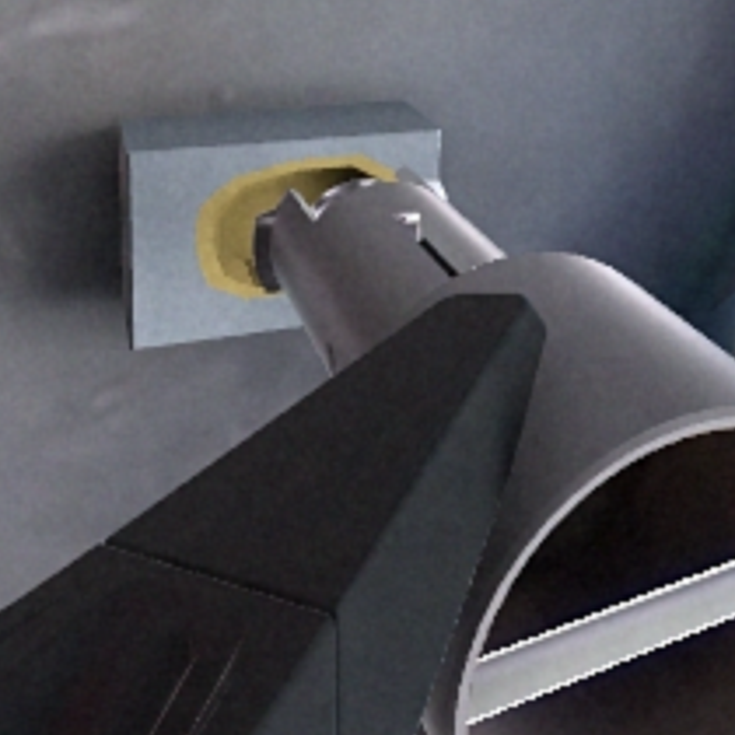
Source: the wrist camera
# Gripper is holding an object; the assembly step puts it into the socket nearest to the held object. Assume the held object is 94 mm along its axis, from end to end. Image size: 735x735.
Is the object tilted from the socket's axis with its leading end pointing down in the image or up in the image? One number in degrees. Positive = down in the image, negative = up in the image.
1
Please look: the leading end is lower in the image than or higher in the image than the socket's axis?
Higher
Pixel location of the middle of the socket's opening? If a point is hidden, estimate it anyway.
(304, 226)
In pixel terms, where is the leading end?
(350, 230)
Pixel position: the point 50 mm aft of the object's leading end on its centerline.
(471, 381)
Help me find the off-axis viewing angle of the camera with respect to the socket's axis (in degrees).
26 degrees
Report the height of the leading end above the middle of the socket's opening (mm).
28.6 mm
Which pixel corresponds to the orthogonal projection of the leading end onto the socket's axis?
(342, 290)
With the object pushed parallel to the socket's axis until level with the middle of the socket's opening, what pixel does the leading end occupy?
(310, 173)
